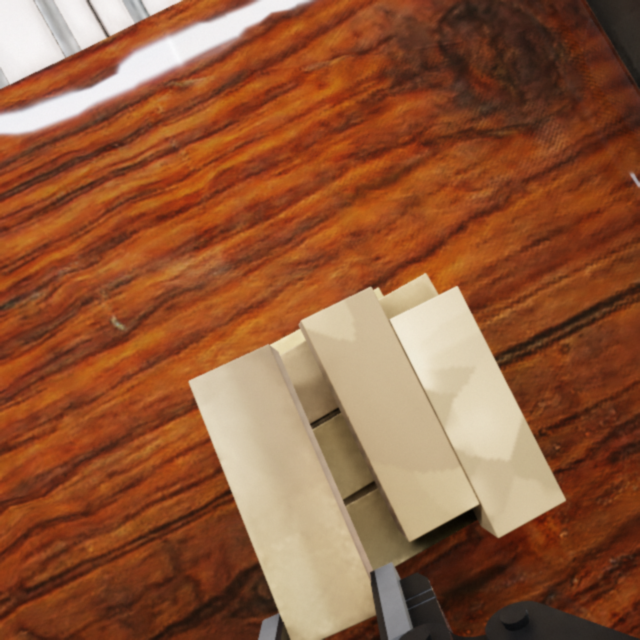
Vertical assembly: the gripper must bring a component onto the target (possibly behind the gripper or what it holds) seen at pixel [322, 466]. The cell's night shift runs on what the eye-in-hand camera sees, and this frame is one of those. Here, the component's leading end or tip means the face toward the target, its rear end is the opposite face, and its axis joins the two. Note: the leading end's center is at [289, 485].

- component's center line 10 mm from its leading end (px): [284, 488]
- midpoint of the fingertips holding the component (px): [344, 636]
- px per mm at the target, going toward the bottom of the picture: 3.1
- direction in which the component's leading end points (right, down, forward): [0.10, 0.18, 0.98]
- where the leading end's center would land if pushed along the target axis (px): [287, 473]
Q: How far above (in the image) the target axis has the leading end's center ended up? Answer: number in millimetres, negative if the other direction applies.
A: -2.0
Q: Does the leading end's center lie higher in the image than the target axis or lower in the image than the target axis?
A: lower
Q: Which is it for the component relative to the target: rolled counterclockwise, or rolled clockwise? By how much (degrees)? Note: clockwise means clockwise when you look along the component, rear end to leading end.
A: 0.2° counterclockwise
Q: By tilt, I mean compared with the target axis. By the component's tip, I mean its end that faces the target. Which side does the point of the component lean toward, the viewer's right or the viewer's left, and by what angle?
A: The viewer's right, 10.9°
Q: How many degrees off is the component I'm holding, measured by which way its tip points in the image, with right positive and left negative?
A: 10.9°
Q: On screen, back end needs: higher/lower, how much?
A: Lower, 4.5°
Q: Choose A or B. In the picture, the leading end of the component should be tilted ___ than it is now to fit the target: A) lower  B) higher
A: B
